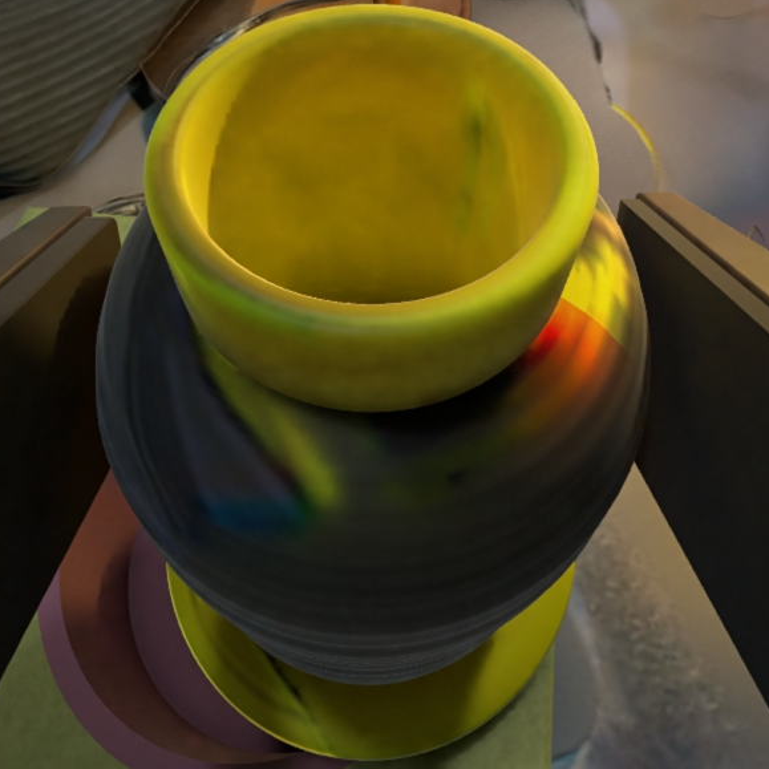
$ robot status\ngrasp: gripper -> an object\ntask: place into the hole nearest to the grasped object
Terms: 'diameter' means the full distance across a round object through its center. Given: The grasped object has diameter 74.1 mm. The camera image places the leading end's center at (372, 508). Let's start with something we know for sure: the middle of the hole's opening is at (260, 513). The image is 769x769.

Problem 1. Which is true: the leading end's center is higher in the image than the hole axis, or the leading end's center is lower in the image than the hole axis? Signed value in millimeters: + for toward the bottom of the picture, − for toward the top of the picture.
0.4
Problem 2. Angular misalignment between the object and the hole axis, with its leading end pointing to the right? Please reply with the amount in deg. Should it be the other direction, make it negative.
-4
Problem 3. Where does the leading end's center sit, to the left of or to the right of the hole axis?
right
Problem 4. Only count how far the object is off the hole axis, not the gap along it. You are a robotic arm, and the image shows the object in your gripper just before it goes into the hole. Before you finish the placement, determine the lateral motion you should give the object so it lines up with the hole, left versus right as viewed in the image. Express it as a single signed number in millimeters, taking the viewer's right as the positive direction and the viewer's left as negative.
-21.6 mm
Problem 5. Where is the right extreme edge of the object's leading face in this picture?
(574, 509)
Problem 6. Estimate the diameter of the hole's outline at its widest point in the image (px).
444 px
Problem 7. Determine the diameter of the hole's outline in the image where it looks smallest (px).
384 px
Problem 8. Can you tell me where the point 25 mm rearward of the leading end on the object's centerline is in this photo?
(368, 468)
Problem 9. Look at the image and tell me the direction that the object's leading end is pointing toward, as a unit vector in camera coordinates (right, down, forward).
[0.00, 0.56, 0.83]
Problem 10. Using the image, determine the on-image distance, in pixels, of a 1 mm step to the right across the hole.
5.2
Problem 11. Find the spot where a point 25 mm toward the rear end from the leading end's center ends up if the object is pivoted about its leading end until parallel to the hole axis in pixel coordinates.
(356, 468)
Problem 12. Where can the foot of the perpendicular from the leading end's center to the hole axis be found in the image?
(256, 508)
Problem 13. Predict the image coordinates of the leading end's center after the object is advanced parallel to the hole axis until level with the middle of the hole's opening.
(374, 513)
